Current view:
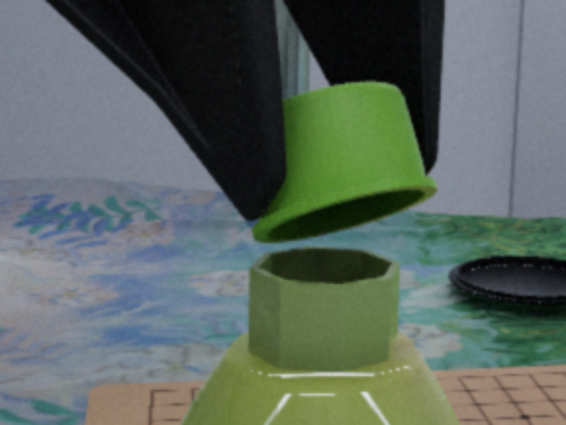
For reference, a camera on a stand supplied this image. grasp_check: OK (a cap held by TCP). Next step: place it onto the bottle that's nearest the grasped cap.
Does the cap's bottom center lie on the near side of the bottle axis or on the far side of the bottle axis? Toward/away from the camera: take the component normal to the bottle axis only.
near side
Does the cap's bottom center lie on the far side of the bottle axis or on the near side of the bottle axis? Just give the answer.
near side
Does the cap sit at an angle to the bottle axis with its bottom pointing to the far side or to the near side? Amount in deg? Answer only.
near side, 23°
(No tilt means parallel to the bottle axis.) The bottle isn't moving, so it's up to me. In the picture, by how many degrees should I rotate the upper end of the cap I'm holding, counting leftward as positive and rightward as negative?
-16°
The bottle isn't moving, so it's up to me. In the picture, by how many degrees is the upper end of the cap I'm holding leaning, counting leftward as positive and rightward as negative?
16°
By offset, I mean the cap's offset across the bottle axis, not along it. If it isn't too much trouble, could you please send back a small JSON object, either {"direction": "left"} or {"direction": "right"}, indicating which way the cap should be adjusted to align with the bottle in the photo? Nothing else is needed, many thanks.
{"direction": "left"}
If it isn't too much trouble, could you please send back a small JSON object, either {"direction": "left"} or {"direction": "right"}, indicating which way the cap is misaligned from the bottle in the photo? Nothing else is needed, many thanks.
{"direction": "right"}
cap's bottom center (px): (346, 215)
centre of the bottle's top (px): (325, 265)
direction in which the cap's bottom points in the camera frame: [0.28, 0.95, -0.15]
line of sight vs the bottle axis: 75°
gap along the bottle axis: 9.9 mm
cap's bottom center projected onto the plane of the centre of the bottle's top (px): (345, 270)
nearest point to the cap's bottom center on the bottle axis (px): (327, 210)
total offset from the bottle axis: 4.6 mm
